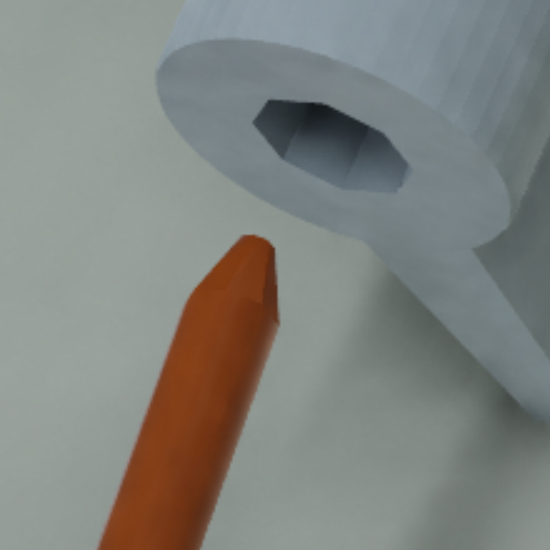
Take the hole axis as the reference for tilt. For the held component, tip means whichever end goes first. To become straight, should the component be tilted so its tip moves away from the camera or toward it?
It should be tilted so its tip moves toward the camera.

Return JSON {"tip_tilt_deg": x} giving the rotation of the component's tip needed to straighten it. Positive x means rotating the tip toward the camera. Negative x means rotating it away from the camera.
{"tip_tilt_deg": 5}

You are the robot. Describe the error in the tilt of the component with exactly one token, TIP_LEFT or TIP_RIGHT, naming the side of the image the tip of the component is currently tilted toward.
TIP_LEFT

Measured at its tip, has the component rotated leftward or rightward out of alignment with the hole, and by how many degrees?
Leftward, 4°

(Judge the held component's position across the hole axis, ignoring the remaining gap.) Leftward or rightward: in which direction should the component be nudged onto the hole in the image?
Rightward

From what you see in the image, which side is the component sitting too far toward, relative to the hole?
The left

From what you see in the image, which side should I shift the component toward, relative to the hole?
The right

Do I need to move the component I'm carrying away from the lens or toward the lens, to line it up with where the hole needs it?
I need to move it away from the lens.

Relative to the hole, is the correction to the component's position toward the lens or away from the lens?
Away from the lens

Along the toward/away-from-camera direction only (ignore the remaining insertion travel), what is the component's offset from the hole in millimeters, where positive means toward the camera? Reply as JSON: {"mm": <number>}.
{"mm": 3.0}
